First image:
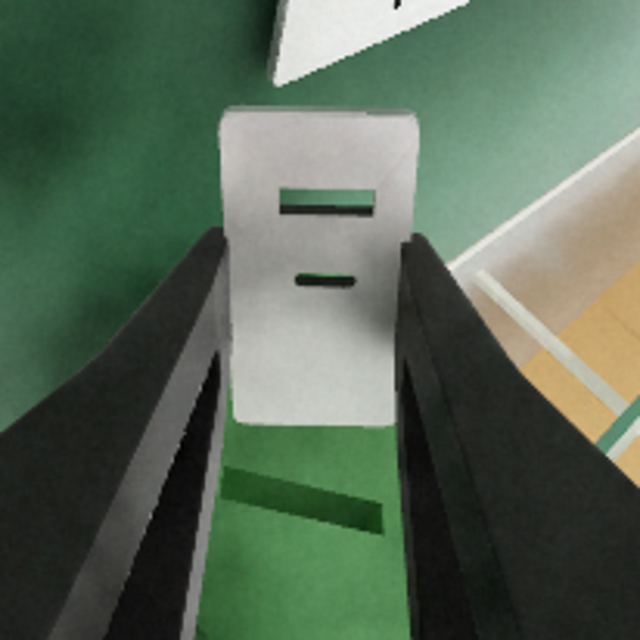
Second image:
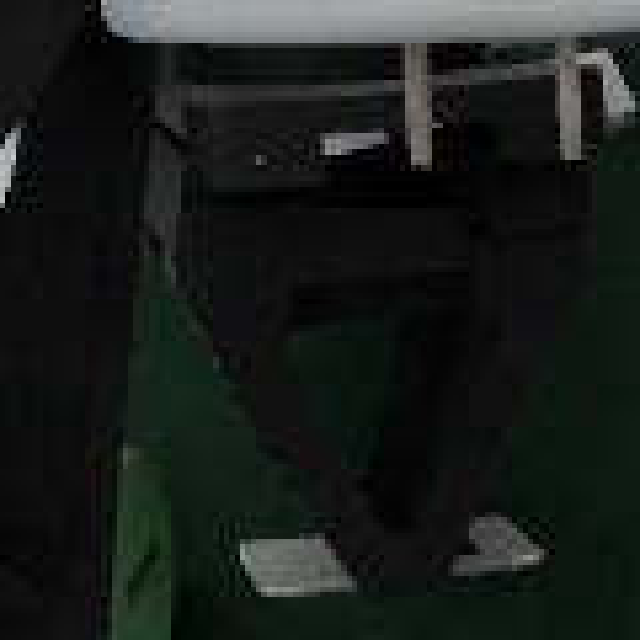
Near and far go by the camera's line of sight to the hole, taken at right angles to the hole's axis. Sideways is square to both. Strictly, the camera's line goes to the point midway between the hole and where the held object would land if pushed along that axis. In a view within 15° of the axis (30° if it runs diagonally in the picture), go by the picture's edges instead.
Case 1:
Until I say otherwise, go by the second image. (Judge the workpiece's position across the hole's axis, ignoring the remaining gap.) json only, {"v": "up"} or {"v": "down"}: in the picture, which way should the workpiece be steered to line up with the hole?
{"v": "down"}

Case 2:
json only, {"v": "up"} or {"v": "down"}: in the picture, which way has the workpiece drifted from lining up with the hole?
{"v": "up"}

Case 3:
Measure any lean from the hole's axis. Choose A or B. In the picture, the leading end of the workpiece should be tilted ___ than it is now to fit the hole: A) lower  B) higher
B

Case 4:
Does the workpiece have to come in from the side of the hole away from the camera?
Yes

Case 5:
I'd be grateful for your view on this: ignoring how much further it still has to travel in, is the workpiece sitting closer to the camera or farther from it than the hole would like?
farther

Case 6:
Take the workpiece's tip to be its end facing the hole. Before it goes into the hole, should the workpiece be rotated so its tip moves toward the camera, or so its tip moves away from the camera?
It should be rotated so its tip moves away from the camera.

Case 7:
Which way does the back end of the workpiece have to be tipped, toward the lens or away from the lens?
Toward the lens

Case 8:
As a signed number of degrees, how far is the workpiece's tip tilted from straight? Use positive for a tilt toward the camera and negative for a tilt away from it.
+18°
